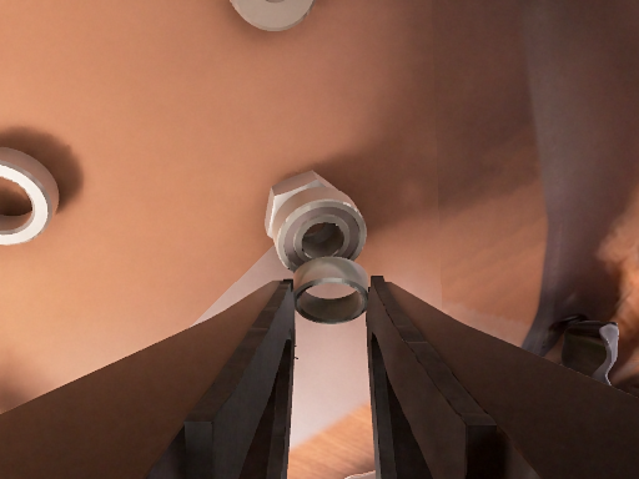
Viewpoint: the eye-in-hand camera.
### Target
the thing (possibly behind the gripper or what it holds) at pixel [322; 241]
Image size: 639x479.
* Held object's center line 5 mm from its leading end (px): (330, 296)
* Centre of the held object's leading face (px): (330, 279)

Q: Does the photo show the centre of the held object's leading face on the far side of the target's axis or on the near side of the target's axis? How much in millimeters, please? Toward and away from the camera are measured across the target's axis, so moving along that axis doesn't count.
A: 7.9 mm to the far side
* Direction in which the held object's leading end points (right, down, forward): [0.00, -0.73, 0.68]
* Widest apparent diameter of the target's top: 93 px
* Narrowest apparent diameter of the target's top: 76 px

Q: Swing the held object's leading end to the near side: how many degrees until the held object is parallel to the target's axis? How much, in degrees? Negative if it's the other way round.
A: -10

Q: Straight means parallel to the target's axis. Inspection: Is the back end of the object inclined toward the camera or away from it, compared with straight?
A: The back end is inclined 10° away from the camera.
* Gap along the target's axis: 4.2 mm
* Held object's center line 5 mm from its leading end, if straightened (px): (335, 292)
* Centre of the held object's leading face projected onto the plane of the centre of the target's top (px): (326, 268)

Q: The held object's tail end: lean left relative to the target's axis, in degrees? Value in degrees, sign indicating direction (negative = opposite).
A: +16
